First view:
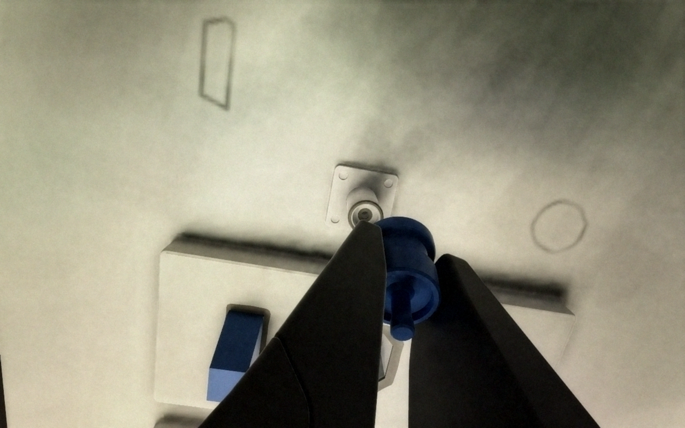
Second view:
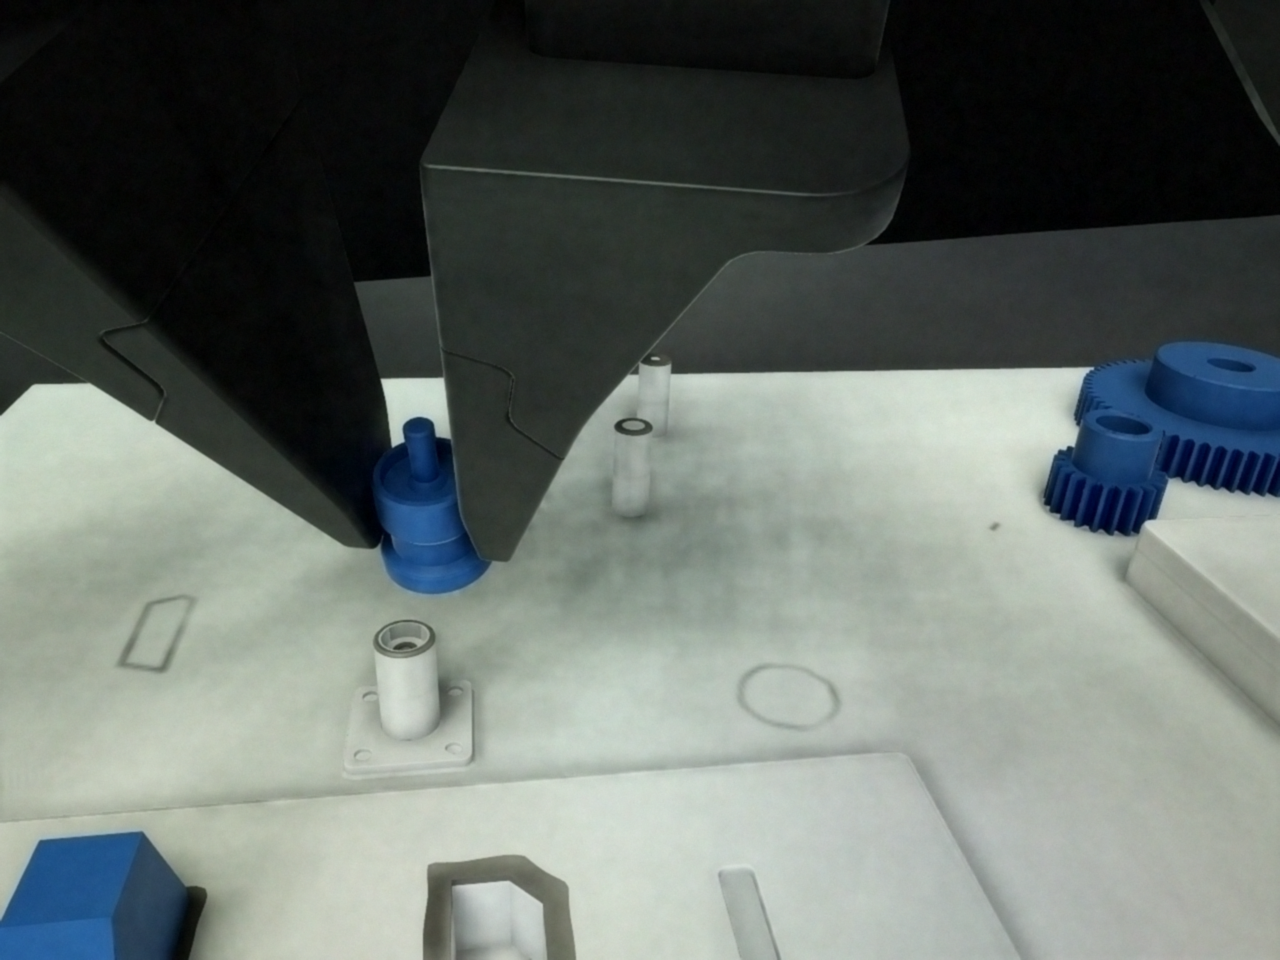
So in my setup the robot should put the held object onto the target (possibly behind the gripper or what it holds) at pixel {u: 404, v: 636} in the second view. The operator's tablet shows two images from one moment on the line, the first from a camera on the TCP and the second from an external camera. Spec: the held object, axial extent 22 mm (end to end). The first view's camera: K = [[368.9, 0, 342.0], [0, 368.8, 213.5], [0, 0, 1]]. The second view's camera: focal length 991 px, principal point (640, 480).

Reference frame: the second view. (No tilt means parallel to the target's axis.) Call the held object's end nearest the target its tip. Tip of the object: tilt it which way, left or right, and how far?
5° to the left
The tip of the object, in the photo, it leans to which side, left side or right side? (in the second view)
right
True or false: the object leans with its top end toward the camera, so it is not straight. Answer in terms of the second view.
True
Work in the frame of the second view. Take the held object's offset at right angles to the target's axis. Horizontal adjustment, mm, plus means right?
-5.4 mm
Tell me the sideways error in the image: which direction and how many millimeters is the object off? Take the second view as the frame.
Right, 5.4 mm
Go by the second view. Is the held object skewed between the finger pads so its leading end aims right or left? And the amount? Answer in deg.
1° right
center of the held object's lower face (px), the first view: (397, 245)
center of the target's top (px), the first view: (365, 217)
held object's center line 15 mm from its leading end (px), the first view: (400, 299)
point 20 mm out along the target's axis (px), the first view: (374, 250)
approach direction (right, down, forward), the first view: [-0.02, -0.29, 0.96]
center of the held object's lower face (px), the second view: (439, 554)
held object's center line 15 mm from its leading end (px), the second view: (425, 471)
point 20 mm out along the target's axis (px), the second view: (393, 509)
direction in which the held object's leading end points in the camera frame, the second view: [-0.02, 0.73, 0.68]
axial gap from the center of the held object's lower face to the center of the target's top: 13.3 mm
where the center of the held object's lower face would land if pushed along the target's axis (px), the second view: (444, 637)
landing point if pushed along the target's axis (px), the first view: (388, 224)
